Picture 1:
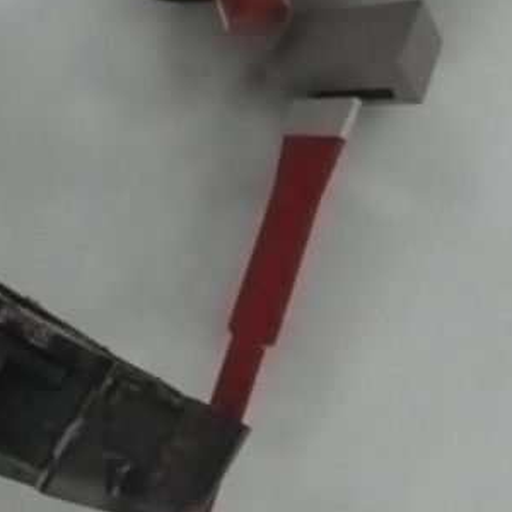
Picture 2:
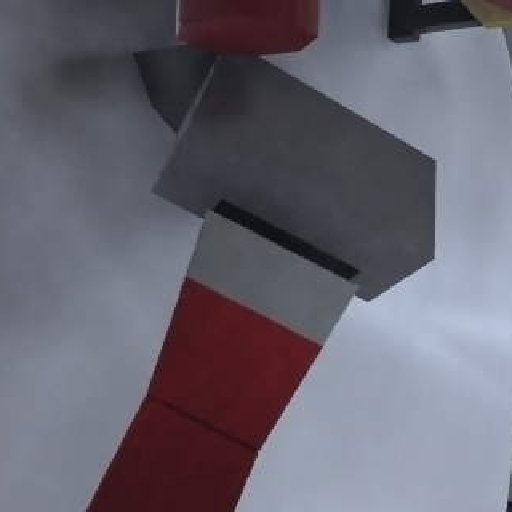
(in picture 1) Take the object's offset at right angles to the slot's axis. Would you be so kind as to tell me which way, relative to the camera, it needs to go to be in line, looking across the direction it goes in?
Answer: Away from the camera

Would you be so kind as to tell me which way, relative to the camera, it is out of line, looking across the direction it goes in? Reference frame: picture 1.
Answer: Toward the camera

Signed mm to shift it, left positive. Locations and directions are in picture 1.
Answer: -6 mm

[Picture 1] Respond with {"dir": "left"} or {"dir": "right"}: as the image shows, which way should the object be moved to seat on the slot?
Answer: {"dir": "right"}

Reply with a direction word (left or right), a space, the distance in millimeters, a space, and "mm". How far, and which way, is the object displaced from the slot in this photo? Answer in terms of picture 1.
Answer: left 6 mm

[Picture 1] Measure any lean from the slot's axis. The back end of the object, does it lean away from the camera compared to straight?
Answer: Yes

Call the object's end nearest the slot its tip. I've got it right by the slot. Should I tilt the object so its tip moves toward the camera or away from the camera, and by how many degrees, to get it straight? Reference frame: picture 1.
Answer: Tip away from the camera, 16°

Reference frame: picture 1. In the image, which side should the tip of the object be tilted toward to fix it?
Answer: Right

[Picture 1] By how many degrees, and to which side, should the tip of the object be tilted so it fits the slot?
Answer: 7° to the right
